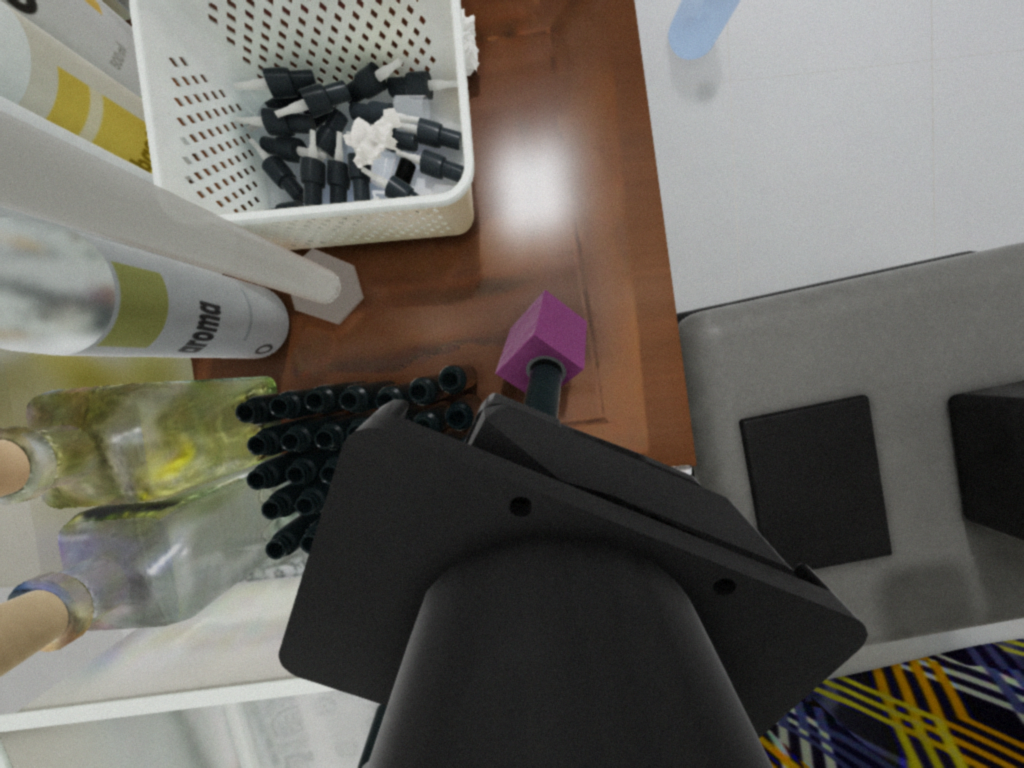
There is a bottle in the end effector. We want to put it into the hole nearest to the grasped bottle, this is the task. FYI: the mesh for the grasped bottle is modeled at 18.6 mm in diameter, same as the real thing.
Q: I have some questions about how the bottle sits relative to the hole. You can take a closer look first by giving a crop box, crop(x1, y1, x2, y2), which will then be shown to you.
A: crop(480, 330, 580, 430)
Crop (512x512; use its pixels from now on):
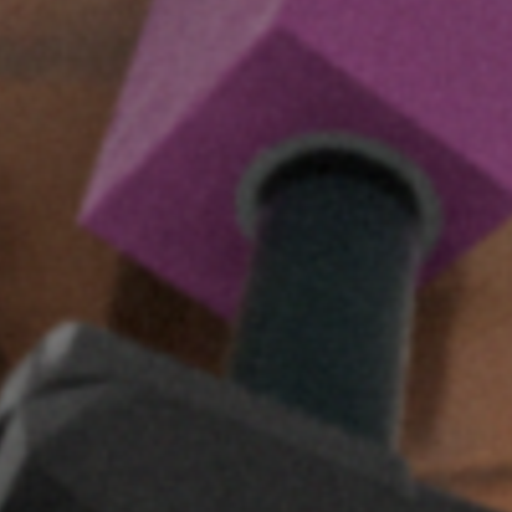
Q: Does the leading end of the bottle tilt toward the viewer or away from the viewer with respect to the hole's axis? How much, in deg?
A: away, 5°
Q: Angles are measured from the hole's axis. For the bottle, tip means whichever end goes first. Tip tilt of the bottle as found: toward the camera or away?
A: As found, the tip is tilted 5° away from the camera.
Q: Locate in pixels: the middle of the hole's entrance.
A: (337, 213)
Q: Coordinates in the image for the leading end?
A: (336, 239)
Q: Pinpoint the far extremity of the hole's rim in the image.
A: (327, 273)
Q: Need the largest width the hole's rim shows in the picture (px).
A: 168 px
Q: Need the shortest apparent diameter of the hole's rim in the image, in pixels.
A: 125 px
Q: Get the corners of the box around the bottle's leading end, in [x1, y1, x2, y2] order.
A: [254, 171, 419, 303]
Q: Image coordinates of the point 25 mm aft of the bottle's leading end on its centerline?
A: (312, 383)
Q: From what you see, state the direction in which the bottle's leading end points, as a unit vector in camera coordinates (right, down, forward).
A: [0.18, -0.61, 0.77]
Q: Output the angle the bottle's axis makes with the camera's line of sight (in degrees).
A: 37°
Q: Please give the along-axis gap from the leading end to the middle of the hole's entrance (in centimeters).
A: 0.51 cm
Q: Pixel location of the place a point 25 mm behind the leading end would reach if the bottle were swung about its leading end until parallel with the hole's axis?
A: (308, 399)
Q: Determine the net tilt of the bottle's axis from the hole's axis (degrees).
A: 5°
